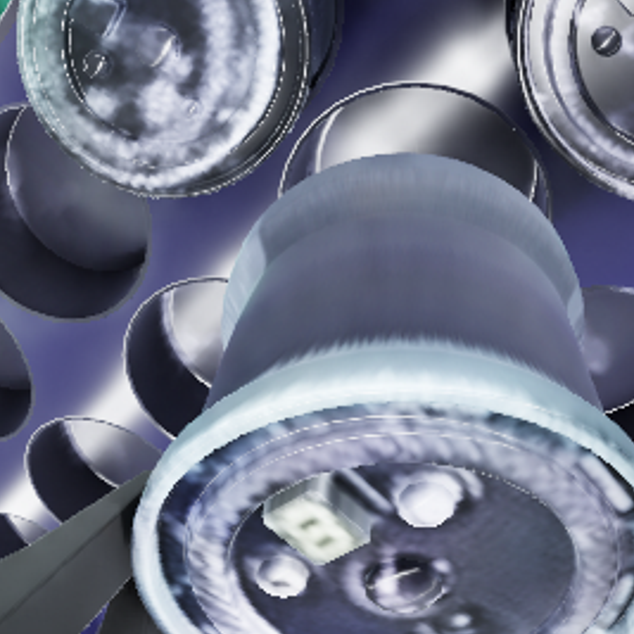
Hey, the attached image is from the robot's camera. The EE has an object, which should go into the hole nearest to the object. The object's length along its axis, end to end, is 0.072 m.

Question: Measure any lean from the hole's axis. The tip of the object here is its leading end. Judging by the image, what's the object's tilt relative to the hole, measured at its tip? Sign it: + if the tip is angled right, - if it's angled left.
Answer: -5°

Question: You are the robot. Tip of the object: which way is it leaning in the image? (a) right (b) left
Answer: b

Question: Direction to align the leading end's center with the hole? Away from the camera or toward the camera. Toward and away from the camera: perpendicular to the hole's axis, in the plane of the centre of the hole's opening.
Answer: Away
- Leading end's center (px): (403, 314)
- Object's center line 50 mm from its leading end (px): (403, 488)
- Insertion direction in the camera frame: [0.08, -0.49, 0.87]
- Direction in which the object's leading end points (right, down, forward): [-0.01, -0.50, 0.86]
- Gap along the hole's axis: 59 mm
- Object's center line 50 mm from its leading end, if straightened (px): (372, 484)
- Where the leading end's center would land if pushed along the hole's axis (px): (423, 203)
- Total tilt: 5°
